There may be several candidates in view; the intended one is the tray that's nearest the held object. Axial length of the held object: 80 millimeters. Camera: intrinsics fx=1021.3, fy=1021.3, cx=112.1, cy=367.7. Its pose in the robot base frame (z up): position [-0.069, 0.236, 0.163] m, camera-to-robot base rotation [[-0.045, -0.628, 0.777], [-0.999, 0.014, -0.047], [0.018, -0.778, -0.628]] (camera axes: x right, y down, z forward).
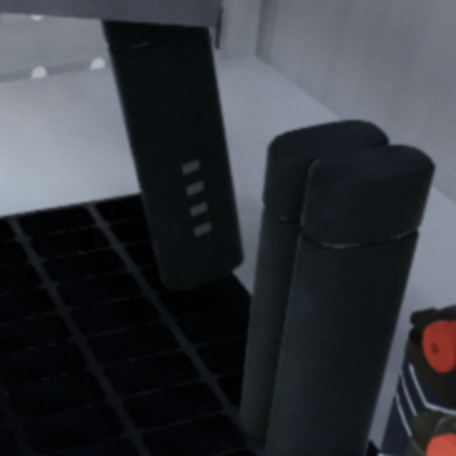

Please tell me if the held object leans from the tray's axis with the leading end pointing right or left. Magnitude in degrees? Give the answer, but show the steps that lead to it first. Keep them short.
Leading end at (203, 271)
50 mm back along its center line: (169, 100)
If it were straight, that would be at (220, 84)
The difference has a component of 48.2 px left
At about 4.51 px/mm, that's 48.2 / 4.51 = 10.7 mm
Its rear end leans asin(10.7 / 50) = 12° that way, so its leading end points right
Answer: Right, 12°
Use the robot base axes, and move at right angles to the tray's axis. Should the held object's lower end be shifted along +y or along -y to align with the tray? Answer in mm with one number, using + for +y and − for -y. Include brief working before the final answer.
Move right ≈ -2.5 mm, along [-0.16, -0.99, 0.00]
Move to the far side ≈ -1.9 mm, along [0.99, -0.16, 0.00]
y: -2.5 × -0.99 + -1.9 × -0.16 = 2.8 mm
Answer: 2.8
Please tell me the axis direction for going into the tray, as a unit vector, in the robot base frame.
[0.00, 0.00, -1.00]
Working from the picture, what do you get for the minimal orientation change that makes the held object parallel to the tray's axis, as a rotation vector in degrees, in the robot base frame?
[13, 5, 0]
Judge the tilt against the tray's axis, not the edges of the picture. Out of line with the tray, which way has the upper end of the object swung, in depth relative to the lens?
Toward the lens
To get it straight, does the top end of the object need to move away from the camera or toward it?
Away
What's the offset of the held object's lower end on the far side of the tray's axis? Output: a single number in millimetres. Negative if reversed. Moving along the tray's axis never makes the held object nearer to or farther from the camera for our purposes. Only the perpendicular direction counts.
1.9
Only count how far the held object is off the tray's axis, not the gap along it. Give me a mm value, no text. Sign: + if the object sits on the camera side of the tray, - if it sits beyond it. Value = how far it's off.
-1.9
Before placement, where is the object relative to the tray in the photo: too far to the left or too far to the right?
It's too far to the right.
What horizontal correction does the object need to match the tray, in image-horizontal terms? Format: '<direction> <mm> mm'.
left 2.5 mm
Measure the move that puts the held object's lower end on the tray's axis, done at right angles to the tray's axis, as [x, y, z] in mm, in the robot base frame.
[-1.5, 2.7, 0.0]
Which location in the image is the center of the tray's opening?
(192, 286)
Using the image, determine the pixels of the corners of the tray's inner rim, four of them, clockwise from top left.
(91, 203), (160, 192), (321, 390), (235, 411)
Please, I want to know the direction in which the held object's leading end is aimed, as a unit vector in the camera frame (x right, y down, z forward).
[0.21, 0.69, 0.69]
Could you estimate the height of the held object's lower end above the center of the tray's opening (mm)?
3.5 mm
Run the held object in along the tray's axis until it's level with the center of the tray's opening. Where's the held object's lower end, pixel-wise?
(202, 282)
